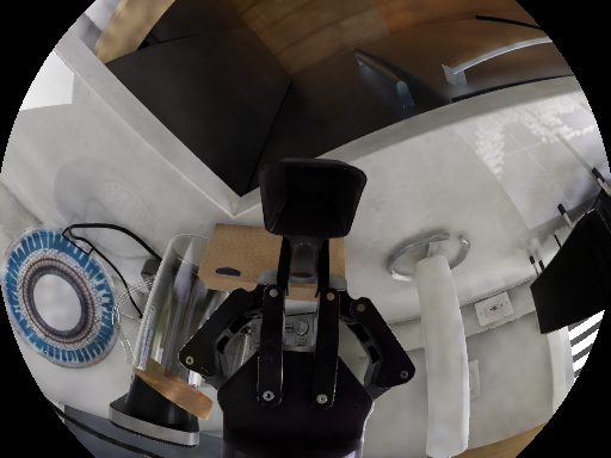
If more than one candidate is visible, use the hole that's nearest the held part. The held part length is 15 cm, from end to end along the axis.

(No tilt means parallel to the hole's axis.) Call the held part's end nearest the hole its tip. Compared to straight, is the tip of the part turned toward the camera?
No
